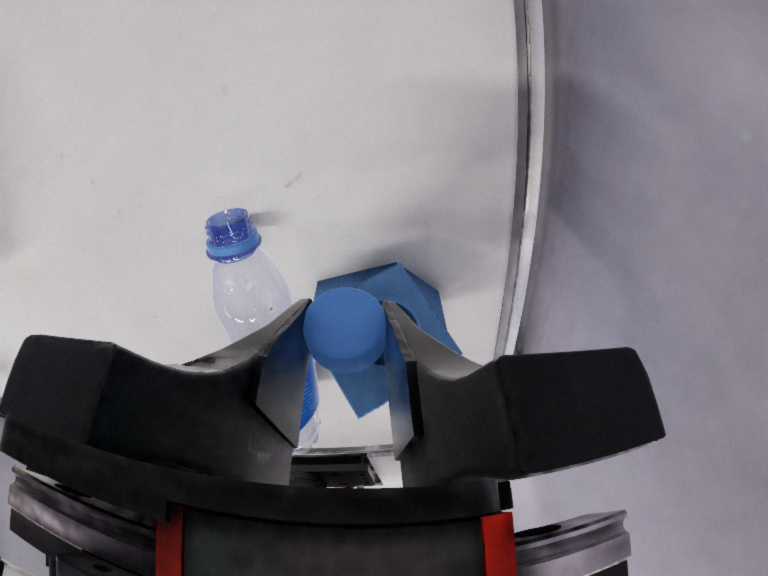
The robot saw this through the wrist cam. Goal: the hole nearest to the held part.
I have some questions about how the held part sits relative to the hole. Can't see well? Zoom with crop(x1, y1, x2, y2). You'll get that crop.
crop(240, 220, 480, 460)
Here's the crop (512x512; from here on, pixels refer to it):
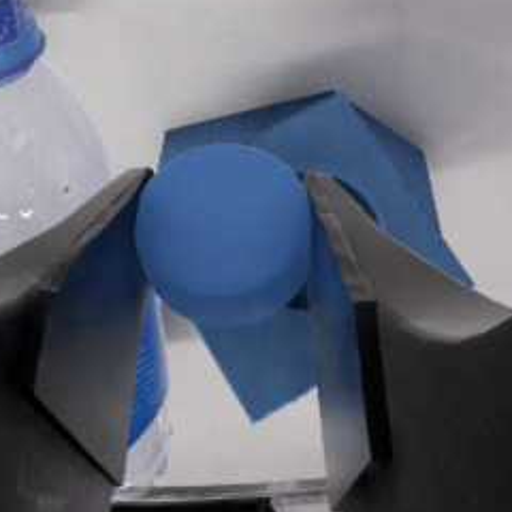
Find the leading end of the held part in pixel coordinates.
(227, 247)
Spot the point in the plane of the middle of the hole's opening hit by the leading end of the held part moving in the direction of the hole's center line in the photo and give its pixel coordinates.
(240, 280)
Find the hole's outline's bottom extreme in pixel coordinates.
(308, 310)
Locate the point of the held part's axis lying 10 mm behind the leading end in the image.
(222, 222)
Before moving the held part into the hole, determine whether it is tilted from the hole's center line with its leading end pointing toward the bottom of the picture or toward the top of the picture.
Down
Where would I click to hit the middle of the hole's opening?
(308, 234)
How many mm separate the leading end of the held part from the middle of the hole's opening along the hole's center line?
Unclear when looking along the axis: roughly 30 to 49 mm. A look from the side would help.
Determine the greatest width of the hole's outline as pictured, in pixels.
153 px
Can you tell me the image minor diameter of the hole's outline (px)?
147 px
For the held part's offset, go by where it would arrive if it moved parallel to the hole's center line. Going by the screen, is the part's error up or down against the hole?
The error is down on the screen.
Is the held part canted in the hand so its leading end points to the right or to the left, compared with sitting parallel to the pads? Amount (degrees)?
Right, 2°
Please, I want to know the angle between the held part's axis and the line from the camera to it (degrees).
27°
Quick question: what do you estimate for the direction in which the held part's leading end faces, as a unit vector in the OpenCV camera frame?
[0.00, 0.57, 0.82]
